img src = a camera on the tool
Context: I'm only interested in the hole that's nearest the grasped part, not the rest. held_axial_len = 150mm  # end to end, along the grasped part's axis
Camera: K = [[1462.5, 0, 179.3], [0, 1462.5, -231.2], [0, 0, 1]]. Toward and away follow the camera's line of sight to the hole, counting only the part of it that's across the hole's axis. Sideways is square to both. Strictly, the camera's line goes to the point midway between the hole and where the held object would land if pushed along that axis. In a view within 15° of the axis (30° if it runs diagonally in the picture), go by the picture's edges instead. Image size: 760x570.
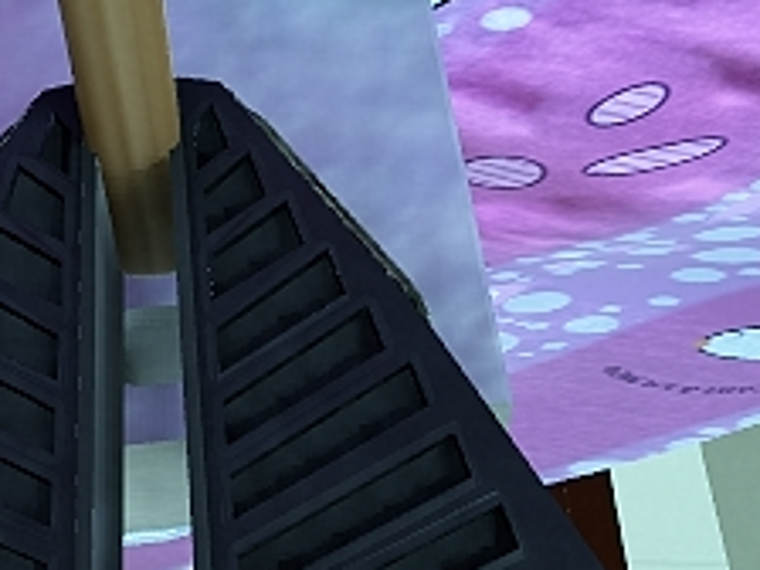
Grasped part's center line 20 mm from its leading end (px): [137, 158]
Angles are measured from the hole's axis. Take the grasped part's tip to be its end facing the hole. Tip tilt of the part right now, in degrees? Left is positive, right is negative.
+6°
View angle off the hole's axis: 17 degrees
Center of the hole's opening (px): [153, 345]
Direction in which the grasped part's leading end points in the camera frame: [0.05, 0.65, 0.76]
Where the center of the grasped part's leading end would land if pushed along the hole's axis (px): [189, 338]
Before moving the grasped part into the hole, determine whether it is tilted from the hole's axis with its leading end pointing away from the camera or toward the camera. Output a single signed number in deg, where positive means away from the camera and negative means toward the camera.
-1
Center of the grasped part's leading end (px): [153, 257]
